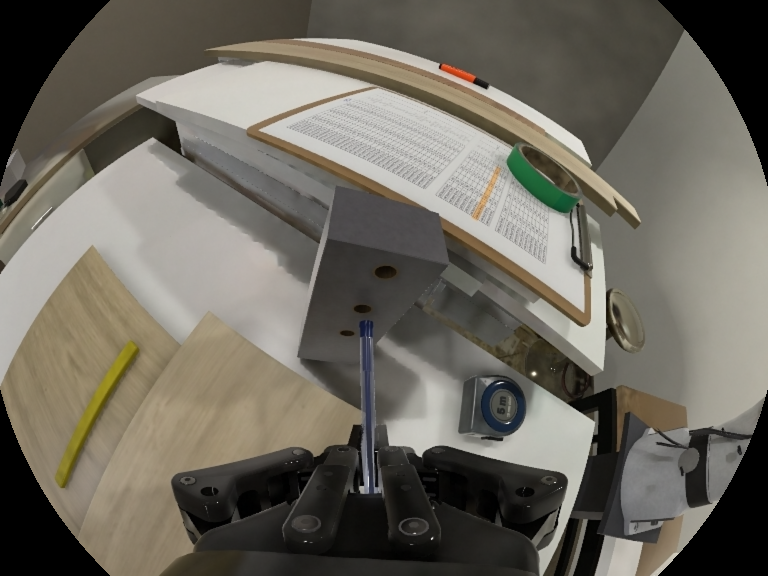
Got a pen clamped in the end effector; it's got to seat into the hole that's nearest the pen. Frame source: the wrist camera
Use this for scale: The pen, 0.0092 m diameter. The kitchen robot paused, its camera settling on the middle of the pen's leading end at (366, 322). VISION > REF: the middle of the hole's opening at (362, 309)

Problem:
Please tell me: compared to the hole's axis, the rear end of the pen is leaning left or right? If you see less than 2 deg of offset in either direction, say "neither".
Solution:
neither
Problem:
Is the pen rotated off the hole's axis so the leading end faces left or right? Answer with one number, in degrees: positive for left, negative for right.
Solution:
2
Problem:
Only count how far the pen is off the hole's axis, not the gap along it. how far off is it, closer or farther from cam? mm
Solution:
farther, 7.2 mm
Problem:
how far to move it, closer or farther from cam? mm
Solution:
closer, 7.2 mm
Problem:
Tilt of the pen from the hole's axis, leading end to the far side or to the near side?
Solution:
near side
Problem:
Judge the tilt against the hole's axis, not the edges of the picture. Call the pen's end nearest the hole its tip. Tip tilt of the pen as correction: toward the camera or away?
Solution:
As correction, the tip should be tilted 4° away from the camera.
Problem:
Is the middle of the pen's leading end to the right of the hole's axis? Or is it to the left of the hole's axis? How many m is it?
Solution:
right, 0.0024 m
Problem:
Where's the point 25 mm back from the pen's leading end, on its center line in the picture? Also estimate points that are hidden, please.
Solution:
(367, 362)
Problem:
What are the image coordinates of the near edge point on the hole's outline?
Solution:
(362, 304)
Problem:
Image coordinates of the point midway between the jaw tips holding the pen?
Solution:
(369, 440)
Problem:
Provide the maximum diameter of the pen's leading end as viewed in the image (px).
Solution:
15 px
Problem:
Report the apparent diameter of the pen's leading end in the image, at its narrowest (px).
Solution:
5 px
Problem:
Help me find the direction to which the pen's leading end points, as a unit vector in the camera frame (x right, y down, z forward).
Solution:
[-0.04, -0.88, 0.47]
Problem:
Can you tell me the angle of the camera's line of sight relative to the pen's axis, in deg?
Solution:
69 deg
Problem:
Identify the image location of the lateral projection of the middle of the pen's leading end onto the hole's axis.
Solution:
(362, 317)
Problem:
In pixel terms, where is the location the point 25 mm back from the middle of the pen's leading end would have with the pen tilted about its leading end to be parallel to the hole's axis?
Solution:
(365, 361)
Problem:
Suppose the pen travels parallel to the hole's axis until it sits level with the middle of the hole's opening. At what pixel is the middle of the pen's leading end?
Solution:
(366, 314)
